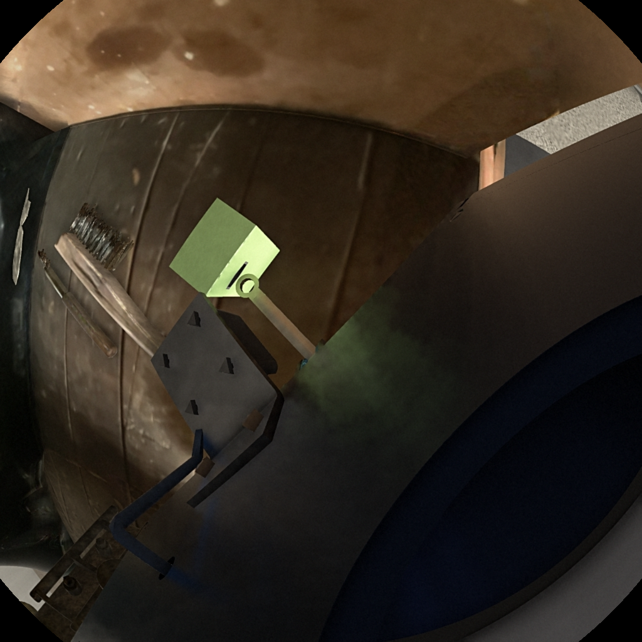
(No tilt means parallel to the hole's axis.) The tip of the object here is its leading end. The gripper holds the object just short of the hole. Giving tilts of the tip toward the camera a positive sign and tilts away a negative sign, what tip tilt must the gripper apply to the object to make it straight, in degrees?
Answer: +15°
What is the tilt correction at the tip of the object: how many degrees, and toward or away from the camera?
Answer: 15° toward the camera
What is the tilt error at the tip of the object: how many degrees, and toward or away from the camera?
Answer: 15° away from the camera
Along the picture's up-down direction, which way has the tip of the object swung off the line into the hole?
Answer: Upward
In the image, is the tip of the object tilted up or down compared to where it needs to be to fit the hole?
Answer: up
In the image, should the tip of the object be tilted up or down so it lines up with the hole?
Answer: down
